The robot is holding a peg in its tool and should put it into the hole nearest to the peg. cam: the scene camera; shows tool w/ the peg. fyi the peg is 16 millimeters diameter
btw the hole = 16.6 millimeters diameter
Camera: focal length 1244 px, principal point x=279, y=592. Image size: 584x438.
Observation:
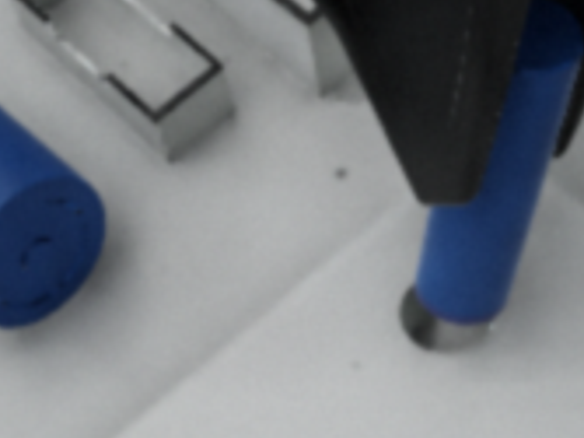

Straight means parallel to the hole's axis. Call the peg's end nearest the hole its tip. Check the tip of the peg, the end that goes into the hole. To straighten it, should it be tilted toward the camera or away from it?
Away from it

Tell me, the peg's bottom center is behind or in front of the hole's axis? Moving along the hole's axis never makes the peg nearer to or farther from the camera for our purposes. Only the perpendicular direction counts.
In front

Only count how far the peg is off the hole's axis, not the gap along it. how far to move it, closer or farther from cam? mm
farther, 3.7 mm

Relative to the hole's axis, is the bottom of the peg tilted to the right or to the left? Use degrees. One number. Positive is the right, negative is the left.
-12
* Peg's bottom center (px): x=461, y=289
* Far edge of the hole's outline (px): x=445, y=269
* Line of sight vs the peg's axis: 43°
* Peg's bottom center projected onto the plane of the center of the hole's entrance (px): x=463, y=327
